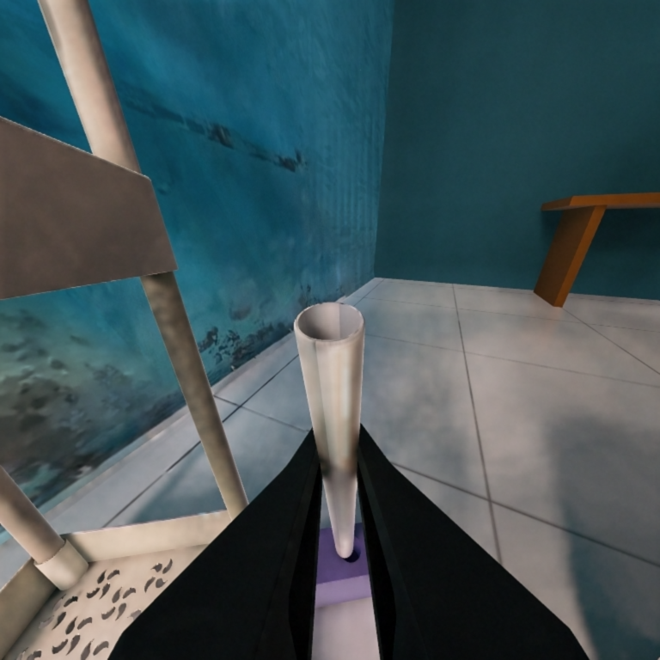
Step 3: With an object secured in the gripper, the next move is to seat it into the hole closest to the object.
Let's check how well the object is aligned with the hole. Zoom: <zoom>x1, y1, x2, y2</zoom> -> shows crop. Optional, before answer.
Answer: <zoom>280, 470, 390, 580</zoom>
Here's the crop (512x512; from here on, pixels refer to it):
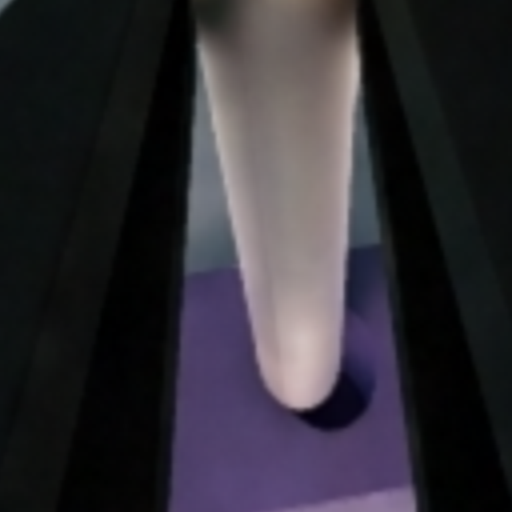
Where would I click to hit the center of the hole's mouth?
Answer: (325, 361)
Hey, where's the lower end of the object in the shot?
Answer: (299, 351)
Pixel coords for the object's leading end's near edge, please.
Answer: (295, 409)
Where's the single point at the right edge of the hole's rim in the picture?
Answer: (377, 370)
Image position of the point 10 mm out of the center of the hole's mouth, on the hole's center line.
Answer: (327, 334)
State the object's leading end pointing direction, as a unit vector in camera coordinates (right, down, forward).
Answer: [0.05, 0.79, 0.61]
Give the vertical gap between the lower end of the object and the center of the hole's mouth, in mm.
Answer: 5.4 mm
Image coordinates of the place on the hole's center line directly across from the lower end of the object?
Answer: (326, 347)
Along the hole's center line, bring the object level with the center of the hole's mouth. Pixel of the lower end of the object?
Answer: (298, 366)
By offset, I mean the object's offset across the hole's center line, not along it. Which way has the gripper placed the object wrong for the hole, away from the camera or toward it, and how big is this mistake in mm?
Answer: Toward the camera, 1.4 mm.
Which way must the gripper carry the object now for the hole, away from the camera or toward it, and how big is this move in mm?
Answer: Away from the camera, 1.4 mm.
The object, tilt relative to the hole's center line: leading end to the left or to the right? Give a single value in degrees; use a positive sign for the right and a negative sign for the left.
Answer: 1
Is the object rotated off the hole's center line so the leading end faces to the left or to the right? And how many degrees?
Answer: right, 1°
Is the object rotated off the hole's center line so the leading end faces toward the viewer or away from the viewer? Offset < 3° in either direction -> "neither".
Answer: away
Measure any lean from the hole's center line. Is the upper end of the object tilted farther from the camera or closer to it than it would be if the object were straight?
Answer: closer
